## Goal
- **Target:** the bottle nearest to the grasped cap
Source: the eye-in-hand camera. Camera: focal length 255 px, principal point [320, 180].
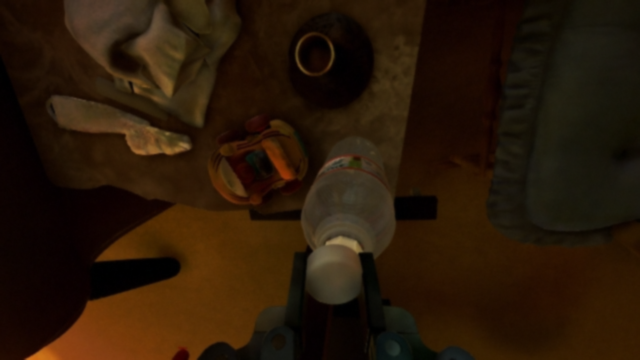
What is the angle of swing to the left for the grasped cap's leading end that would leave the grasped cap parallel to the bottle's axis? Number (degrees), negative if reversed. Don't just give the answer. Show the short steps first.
Leading end at [333, 267]
10 mm back along its center line: [334, 282]
If it were straight, that would be at [331, 281]
The difference has a component of 3.1 px to the right
At about 2.19 px/mm, that's 3.1 / 2.19 = 1.4 mm
Its rear end leans asin(1.4 / 10) = 8° that way, so its leading end points to the left
So: -8
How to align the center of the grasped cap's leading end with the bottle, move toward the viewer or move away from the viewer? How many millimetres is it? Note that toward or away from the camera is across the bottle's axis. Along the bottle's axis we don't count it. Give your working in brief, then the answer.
Leading end at [333, 267], bottle at [341, 262]
Gap along the axis ≈ 5.9 mm
Pushed straight on, it lands at [335, 259]
Its miss has a component of 1.4 px toward the viewer
Scale that way ≈ 1.58 px/mm
Offset = 1.4 / 1.58 = 0.9 mm
So: Away, 0.9 mm
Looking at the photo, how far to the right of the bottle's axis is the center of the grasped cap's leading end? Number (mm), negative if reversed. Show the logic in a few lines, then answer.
Leading end at [333, 267], bottle at [341, 262]
Gap along the axis ≈ 5.9 mm
Pushed straight on, it lands at [335, 259]
Its miss has a component of 7.1 px to the left
Scale that way ≈ 1.95 px/mm
Offset = 7.1 / 1.95 = 3.6 mm
So: -3.6
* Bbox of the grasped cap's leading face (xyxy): [305, 243, 362, 289]
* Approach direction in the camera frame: [0.16, -0.35, 0.92]
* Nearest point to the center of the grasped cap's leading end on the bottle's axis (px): [340, 270]
